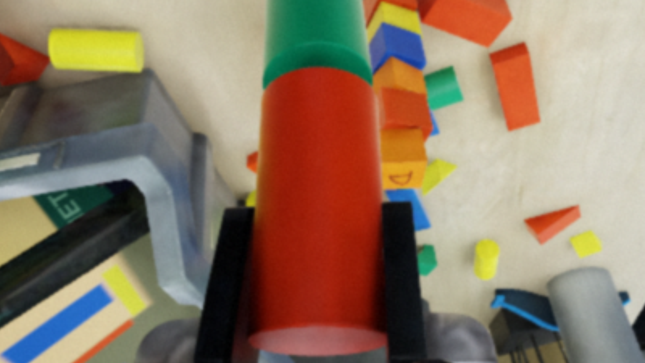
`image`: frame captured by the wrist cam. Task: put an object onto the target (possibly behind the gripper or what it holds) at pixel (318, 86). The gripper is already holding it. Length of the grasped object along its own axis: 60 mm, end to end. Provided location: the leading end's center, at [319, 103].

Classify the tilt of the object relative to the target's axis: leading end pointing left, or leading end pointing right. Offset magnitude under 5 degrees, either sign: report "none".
none
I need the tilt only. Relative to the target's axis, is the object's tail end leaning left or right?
Left
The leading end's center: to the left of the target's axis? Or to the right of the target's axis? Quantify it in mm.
0 mm
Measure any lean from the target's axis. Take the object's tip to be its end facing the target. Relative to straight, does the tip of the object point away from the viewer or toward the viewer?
toward
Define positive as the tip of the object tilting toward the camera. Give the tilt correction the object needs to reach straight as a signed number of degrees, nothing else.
-8
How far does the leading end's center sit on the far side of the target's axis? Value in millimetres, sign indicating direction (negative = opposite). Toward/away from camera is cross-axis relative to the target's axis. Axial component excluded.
-2
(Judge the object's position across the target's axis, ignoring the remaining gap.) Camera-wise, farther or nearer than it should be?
Nearer
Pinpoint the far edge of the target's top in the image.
[320, 124]
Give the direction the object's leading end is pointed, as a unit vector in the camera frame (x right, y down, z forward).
[-0.02, -0.88, 0.47]
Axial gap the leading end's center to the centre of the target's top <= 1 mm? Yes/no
No
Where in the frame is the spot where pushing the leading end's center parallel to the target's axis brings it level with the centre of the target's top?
[318, 81]
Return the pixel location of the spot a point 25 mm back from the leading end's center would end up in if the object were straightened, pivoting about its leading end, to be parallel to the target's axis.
[323, 182]
